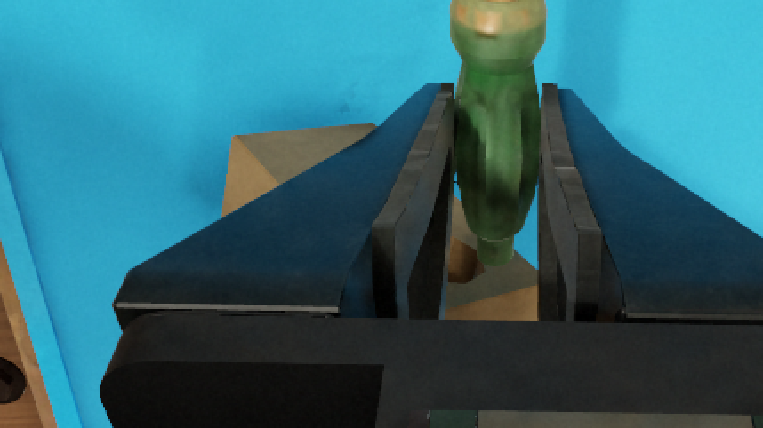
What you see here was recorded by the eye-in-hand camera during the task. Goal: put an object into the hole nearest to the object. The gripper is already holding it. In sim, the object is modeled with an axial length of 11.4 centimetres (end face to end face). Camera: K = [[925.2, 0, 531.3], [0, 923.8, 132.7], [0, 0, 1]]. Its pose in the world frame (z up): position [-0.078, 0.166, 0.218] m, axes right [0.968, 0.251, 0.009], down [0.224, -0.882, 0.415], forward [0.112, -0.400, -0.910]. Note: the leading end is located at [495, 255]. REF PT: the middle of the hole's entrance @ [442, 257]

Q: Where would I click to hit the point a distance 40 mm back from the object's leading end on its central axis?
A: [497, 64]

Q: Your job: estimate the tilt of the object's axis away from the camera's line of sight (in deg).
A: 50°

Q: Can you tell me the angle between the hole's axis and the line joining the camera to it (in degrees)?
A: 58°

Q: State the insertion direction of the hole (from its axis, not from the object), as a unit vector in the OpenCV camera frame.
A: [-0.25, 0.88, 0.40]

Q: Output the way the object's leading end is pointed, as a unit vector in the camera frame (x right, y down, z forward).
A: [-0.03, 0.84, 0.54]

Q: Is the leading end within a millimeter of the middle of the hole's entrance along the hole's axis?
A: no

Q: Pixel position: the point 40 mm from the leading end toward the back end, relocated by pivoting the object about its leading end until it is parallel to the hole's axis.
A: [551, 57]

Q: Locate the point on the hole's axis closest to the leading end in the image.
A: [455, 208]

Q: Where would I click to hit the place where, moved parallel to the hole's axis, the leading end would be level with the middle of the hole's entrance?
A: [480, 307]

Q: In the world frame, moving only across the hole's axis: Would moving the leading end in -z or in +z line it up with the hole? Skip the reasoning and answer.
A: -z

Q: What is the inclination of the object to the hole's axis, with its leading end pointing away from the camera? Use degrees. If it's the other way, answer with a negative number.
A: 9

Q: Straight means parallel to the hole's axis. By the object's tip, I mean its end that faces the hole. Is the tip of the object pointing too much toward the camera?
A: No

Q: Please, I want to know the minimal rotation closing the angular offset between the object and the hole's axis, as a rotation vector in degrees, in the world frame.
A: [-8, 0, -13]

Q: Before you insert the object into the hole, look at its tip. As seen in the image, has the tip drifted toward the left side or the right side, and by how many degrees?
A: The right side, 12 degrees

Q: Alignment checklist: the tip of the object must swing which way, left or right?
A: left

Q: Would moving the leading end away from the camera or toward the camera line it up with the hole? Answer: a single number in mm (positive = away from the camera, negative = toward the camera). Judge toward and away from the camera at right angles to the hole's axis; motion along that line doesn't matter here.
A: 13.5

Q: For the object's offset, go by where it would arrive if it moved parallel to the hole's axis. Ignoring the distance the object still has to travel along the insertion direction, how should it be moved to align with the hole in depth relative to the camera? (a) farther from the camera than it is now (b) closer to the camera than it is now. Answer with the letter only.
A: a

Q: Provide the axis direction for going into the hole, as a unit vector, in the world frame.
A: [0.00, -1.00, 0.00]

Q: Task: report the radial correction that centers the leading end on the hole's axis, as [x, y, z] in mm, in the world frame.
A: [-8.4, 0.0, -14.3]

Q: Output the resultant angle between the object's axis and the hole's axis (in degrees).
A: 15°
